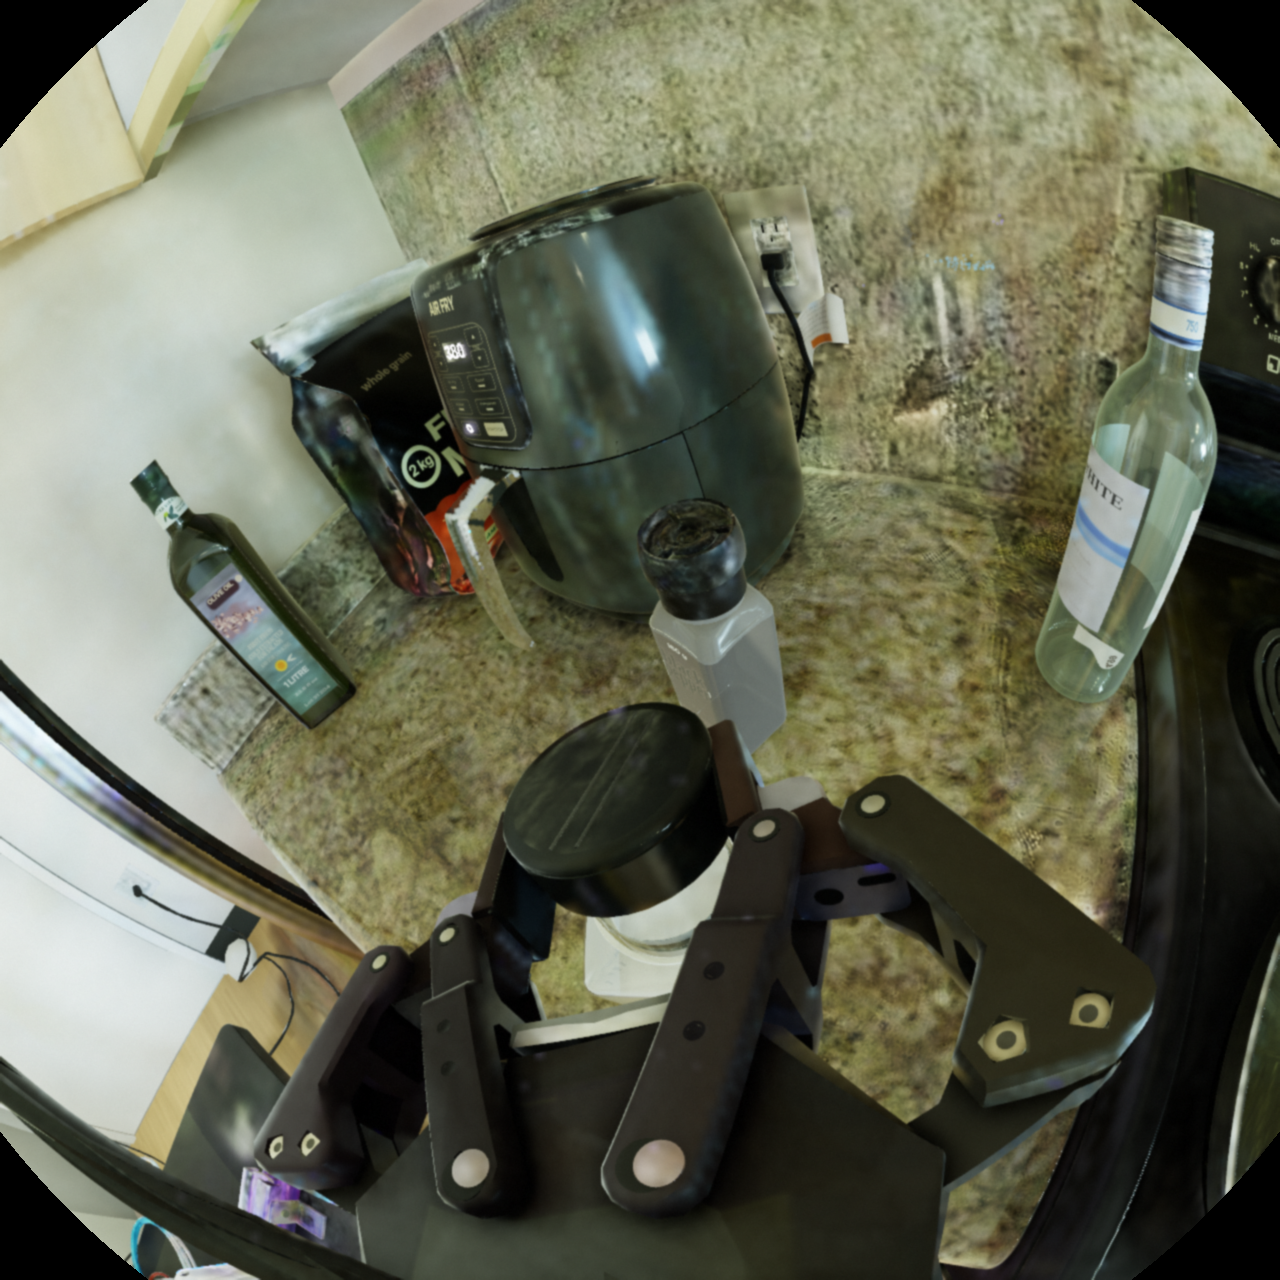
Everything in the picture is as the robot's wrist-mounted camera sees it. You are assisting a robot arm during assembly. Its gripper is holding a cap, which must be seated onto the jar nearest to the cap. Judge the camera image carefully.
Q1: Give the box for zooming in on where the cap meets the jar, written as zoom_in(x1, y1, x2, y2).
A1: zoom_in(480, 700, 910, 1130)
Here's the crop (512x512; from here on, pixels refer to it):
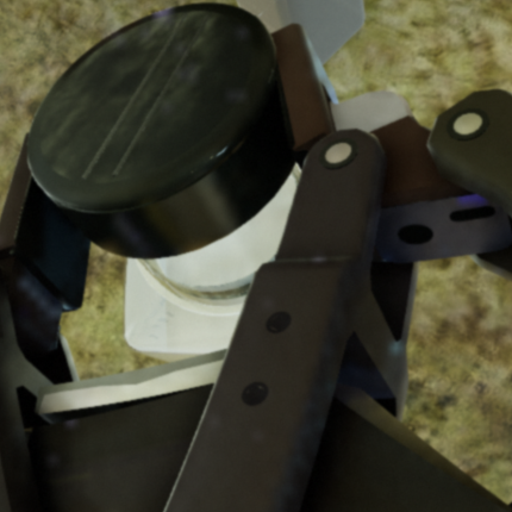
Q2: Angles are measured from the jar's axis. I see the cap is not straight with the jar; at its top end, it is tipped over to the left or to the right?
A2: It is tipped to the left.
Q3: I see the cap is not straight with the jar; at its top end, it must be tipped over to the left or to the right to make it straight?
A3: It must be tipped to the right.
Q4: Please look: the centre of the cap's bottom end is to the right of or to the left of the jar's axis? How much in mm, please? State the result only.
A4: 3.8 mm right
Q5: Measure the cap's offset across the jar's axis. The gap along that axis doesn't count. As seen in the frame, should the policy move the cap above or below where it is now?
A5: Above
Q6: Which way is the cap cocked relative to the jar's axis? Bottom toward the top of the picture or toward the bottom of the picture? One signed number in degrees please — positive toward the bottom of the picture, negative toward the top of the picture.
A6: 18
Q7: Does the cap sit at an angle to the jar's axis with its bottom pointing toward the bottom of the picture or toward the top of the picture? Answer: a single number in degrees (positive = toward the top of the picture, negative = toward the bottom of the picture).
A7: -18
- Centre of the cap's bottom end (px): (184,152)
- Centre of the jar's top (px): (209,202)
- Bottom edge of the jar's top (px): (210,292)
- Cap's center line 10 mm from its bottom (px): (162,121)
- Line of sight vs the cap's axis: 50 degrees
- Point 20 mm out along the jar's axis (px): (188,175)
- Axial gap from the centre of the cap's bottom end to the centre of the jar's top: 37.2 mm
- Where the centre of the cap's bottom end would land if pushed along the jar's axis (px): (224,206)
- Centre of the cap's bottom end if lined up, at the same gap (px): (167,147)
